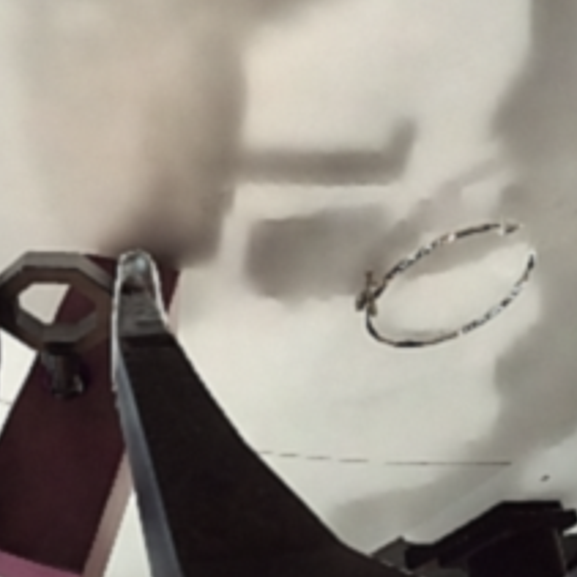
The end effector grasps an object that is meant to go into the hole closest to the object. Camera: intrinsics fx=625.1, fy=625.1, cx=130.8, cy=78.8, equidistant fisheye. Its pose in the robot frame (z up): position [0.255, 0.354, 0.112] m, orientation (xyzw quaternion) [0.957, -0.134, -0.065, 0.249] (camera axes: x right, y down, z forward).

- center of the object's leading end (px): x=67, y=396
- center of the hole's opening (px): x=67, y=377
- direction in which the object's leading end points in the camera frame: [0.01, 0.92, 0.39]
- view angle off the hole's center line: 34 degrees
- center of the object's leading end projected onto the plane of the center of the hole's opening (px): x=69, y=406
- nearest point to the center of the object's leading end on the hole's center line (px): x=65, y=366

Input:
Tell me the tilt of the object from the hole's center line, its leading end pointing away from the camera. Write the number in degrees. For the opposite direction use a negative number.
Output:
-6

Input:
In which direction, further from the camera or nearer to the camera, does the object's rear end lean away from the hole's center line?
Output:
further

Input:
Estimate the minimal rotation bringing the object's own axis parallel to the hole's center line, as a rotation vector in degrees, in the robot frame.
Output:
[6, -2, 0]

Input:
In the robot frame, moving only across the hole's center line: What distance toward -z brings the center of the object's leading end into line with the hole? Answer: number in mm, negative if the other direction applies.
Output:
7.3

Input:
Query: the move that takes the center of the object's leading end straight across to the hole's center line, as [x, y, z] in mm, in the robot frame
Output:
[-1.2, 0.3, -7.3]

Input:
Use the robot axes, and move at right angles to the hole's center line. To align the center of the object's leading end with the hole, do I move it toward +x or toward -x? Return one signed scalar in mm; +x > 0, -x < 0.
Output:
-1.2

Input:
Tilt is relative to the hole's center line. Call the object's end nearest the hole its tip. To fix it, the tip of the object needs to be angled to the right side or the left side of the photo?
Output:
It needs to be angled to the right side.

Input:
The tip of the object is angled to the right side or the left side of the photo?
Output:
It is angled to the left side.

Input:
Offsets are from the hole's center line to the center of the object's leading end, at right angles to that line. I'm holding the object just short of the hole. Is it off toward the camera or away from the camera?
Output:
It's off toward the camera.

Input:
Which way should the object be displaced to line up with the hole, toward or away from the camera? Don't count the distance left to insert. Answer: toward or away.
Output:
away
